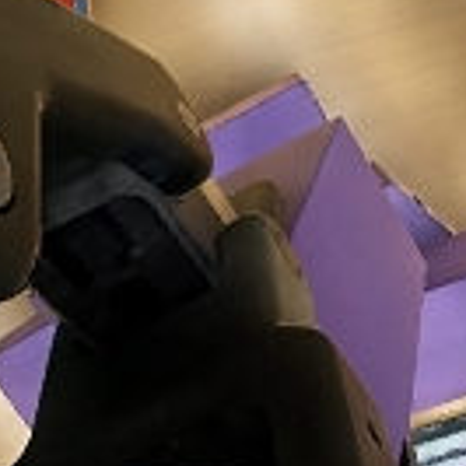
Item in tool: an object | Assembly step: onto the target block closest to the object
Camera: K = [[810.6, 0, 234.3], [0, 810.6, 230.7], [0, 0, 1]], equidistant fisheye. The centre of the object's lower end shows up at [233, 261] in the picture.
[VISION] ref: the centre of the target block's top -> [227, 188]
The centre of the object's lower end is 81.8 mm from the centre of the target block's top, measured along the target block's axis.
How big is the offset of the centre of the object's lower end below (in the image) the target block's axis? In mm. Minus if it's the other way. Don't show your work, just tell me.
-1.2
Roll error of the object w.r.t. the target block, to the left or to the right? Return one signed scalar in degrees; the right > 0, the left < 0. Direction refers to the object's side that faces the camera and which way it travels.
-2
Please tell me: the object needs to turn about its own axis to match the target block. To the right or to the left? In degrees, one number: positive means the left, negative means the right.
-2
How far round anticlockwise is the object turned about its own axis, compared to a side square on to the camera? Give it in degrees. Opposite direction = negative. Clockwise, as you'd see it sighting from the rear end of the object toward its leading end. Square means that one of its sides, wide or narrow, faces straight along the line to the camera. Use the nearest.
-33
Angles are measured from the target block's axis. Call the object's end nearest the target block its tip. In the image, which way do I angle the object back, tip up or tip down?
Tip down
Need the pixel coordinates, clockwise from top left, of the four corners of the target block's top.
[94, 195], [305, 76], [362, 182], [155, 294]
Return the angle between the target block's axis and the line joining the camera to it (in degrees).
12°
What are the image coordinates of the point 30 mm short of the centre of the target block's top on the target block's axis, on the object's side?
[225, 210]
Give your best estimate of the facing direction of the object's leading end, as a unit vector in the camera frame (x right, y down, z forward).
[0.25, -0.43, 0.87]
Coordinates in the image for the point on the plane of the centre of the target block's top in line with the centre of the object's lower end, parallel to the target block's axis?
[235, 184]
